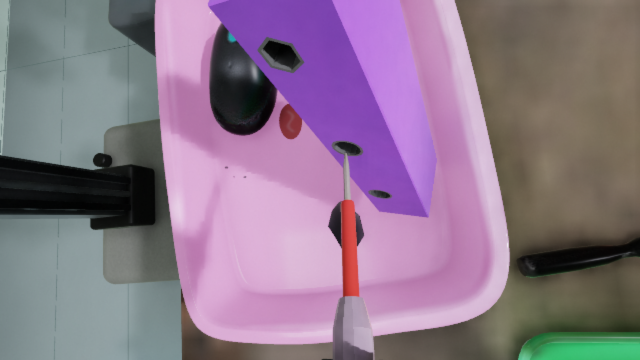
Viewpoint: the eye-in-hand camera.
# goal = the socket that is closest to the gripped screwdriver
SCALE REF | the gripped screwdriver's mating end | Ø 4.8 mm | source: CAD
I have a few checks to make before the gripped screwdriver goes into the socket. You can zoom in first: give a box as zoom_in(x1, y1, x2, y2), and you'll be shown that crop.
zoom_in(290, 120, 390, 220)
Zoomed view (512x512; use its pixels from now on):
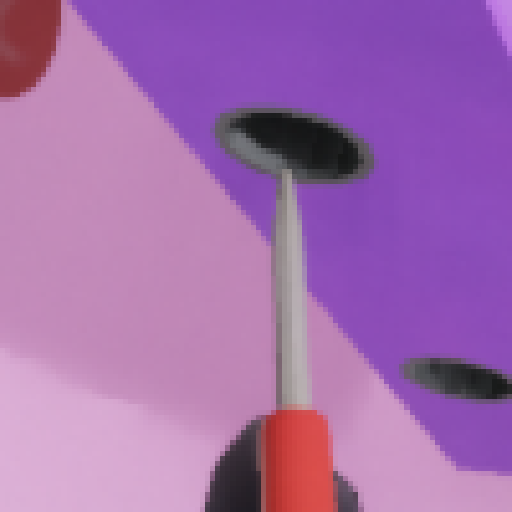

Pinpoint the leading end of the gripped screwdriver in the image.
(285, 173)

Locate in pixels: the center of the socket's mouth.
(293, 147)

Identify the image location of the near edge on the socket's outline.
(301, 116)

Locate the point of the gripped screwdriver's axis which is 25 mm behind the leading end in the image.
(296, 462)

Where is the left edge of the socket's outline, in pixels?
(225, 130)

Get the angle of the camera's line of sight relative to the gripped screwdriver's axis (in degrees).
50°

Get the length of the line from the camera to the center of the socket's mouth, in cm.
11.5 cm

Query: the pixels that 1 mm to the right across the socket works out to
13.5

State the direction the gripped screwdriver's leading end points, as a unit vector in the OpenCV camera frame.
[0.02, -0.82, 0.57]

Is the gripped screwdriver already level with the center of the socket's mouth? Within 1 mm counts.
Yes

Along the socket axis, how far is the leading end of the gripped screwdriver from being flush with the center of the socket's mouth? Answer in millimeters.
0.8 mm

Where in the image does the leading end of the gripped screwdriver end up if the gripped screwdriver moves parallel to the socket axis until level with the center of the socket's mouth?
(287, 164)

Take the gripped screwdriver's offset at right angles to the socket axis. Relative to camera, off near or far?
Far

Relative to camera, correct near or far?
Near

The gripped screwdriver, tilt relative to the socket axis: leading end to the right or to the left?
Left

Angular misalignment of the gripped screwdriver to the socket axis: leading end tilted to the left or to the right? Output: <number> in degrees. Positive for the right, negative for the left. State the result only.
-13

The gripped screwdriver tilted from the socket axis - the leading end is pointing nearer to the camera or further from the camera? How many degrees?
Further, 16°

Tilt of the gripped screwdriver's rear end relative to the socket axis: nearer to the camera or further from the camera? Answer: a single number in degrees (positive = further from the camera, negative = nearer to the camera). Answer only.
-16
